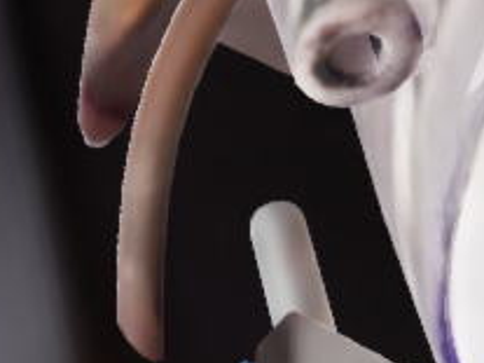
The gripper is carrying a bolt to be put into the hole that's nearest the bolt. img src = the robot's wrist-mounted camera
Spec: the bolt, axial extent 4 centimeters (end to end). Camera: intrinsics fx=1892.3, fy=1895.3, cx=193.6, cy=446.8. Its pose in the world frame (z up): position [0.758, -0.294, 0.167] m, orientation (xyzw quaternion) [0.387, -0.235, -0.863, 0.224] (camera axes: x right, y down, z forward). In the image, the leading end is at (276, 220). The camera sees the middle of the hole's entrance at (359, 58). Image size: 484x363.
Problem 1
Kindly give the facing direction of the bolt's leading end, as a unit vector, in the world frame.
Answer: [-0.60, 0.80, 0.07]

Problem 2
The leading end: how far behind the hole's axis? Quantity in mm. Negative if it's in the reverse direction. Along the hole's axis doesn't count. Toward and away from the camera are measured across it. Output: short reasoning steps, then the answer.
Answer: Leading end at (276, 220), hole at (359, 58)
Gap along the axis ≈ 16.0 mm
Pushed straight in, it lands at (246, 118)
Its miss has a component of 19.9 px away from the viewer
Scale that way ≈ 6.53 px/mm
Offset = 19.9 / 6.53 = 3.0 mm
=> 3.0

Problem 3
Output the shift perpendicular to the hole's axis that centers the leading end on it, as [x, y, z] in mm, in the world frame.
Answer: [-5.6, -3.3, -12.8]

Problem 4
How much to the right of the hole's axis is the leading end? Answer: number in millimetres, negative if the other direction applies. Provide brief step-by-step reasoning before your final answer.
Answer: Leading end at (276, 220), hole at (359, 58)
Gap along the axis ≈ 16.0 mm
Pushed straight in, it lands at (246, 118)
Its miss has a component of 126.0 px to the left
Scale that way ≈ 9.03 px/mm
Offset = 126.0 / 9.03 = 14.0 mm
=> -14.0

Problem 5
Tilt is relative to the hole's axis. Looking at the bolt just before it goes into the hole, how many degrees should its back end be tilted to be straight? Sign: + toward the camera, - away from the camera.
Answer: -8°

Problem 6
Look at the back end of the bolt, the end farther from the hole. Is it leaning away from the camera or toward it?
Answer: Toward it

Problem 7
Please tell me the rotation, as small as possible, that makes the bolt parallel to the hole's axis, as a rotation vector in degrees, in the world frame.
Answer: [-4, -2, -6]
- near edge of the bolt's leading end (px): (268, 199)
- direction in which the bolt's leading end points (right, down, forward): [-0.14, -0.71, 0.69]
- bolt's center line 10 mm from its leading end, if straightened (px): (296, 288)
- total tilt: 8°
